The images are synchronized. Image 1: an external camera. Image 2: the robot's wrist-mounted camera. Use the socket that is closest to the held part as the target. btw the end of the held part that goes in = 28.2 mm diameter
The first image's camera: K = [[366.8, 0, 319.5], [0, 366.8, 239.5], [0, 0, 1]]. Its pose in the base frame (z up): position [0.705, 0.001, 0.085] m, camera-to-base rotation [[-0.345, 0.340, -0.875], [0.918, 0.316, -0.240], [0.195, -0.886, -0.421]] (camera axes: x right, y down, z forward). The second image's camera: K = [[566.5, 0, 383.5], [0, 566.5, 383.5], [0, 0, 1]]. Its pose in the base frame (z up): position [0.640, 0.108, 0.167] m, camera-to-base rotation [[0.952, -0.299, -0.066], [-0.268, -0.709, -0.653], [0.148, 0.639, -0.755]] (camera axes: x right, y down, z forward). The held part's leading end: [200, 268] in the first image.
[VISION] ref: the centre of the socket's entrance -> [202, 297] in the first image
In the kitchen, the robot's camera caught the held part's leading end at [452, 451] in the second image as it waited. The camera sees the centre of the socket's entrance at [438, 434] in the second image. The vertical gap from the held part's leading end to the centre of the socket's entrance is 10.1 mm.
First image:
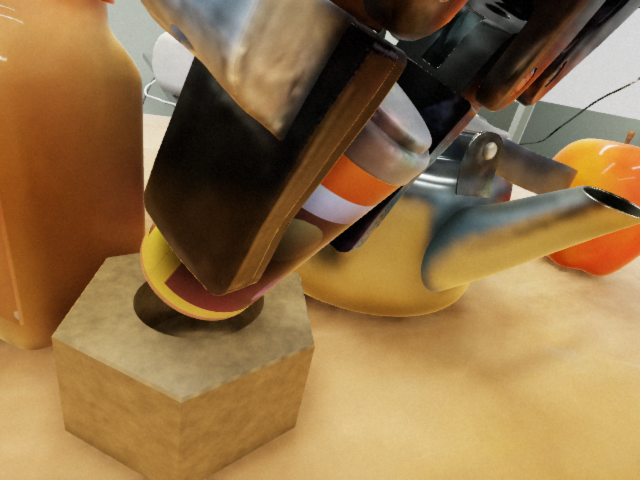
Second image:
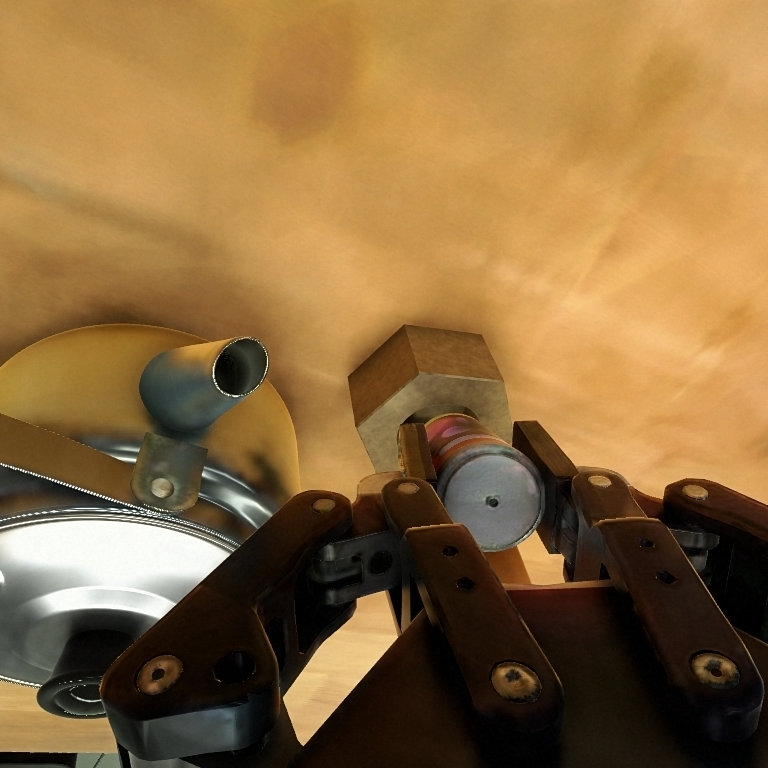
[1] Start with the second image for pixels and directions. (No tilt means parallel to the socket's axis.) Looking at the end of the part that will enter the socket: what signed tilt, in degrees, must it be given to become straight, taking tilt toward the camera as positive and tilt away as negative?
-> 34°

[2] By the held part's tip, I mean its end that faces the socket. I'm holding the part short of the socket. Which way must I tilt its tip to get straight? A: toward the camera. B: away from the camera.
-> A

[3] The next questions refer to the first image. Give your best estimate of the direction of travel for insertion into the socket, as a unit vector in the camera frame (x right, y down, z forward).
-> [-0.19, 0.89, 0.42]

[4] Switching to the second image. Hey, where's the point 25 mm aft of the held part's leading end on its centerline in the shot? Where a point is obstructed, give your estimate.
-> [464, 470]

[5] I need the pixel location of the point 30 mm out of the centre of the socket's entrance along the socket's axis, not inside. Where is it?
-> [459, 500]

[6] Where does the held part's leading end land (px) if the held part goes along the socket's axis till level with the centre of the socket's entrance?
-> [445, 430]

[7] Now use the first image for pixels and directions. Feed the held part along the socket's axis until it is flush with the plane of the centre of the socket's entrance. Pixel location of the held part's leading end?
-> [197, 304]

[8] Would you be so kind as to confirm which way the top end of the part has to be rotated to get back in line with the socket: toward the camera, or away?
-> Away

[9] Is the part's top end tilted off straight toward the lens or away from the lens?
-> Toward the lens, 24 degrees.
